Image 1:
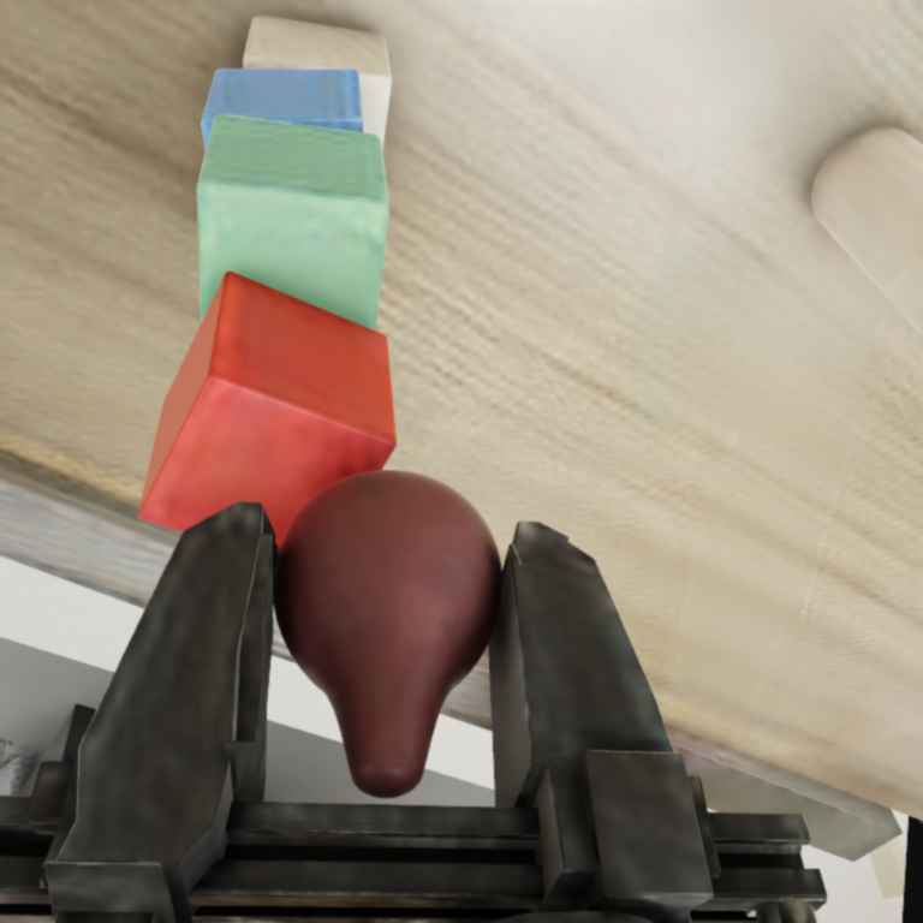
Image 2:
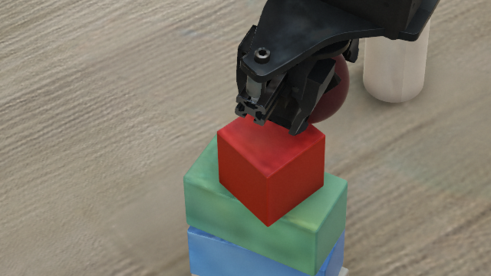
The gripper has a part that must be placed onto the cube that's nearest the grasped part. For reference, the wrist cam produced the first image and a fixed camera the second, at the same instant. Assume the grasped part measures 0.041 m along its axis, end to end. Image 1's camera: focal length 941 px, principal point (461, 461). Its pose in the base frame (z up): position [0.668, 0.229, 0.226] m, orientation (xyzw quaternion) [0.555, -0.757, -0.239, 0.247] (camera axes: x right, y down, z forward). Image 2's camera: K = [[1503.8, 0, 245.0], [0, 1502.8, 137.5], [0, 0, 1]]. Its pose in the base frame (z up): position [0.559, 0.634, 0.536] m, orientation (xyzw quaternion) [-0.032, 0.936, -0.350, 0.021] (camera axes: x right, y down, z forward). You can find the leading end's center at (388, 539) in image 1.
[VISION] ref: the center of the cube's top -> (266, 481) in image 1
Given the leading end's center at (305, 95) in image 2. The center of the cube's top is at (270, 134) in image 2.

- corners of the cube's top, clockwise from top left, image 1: (200, 370), (402, 440), (322, 572), (135, 520)
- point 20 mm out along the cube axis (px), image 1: (259, 580)
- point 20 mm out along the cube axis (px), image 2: (269, 97)
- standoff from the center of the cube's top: 0.0061 m
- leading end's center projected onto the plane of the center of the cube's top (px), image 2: (304, 106)
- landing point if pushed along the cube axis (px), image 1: (386, 511)

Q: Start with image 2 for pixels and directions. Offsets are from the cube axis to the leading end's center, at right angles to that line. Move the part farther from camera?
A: No

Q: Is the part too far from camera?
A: Yes

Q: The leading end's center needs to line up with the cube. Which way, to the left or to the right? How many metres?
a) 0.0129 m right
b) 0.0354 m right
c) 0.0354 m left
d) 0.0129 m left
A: d

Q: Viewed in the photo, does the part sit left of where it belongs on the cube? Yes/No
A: No

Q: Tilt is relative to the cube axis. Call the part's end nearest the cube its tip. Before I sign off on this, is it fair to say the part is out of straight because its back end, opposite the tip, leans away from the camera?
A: No
